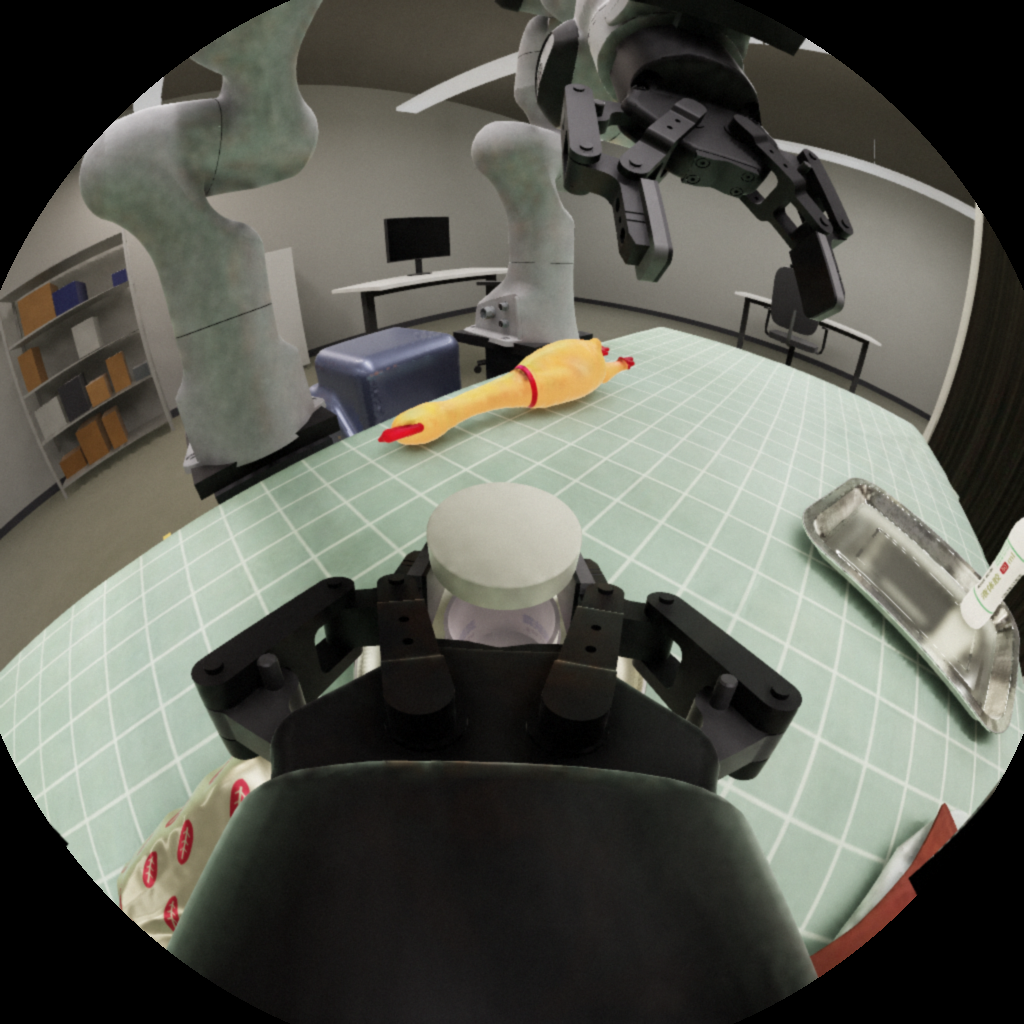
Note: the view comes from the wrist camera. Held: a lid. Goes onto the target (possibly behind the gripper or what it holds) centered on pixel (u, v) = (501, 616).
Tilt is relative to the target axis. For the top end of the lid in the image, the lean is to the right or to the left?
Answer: right
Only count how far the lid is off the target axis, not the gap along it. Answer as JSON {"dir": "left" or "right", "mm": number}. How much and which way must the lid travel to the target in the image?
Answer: {"dir": "left", "mm": 2}
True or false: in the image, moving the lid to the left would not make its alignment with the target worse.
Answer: True
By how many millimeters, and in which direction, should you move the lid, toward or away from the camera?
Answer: 10 mm toward the camera
